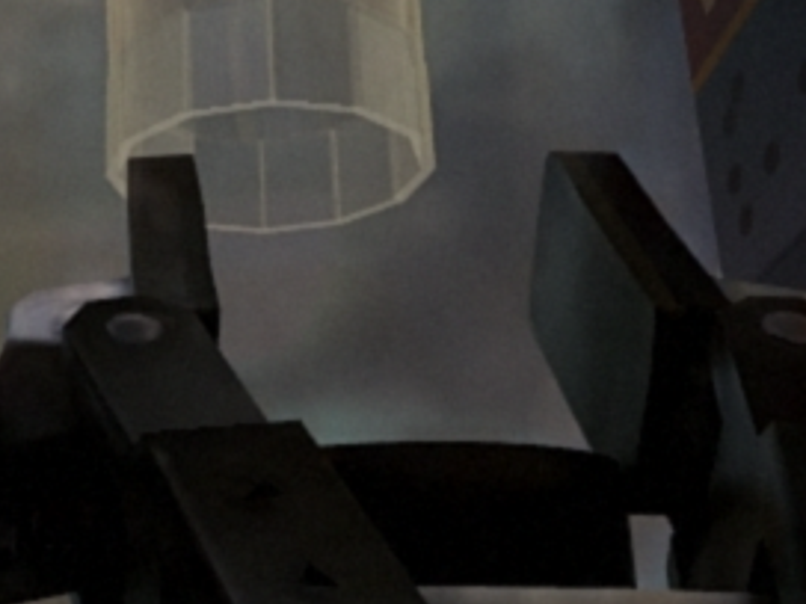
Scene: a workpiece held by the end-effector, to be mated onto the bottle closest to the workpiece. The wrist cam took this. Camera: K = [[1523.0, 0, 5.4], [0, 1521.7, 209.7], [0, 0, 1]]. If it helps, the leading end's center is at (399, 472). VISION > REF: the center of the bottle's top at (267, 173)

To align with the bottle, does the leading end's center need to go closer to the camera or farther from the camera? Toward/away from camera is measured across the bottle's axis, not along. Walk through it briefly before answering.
Leading end at (399, 472), bottle at (267, 173)
Gap along the axis ≈ 34.0 mm
Pushed straight on, it lands at (378, 155)
Its miss has a component of 11.5 px closer to the camera
Scale that way ≈ 3.76 px/mm
Offset = 11.5 / 3.76 = 3.1 mm
So: Farther
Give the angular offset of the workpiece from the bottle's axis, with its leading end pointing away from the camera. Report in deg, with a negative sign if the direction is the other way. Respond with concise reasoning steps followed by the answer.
Leading end at (399, 472)
10 mm back along its center line: (405, 577)
If it were straight, that would be at (405, 576)
The difference has a component of 1.6 px farther from the camera
At about 1.71 px/mm, that's 1.6 / 1.71 = 0.9 mm
Its rear end leans asin(0.9 / 10) = 5° that way, so its leading end points closer to the camera
So: -5
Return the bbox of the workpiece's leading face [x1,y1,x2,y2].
[191, 440, 620, 497]
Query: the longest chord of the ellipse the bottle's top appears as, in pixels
327
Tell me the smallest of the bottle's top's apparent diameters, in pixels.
130
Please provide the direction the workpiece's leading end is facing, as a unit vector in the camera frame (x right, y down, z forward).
[0.01, -0.96, 0.30]
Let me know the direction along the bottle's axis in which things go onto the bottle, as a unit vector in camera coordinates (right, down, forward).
[0.03, -0.92, 0.38]
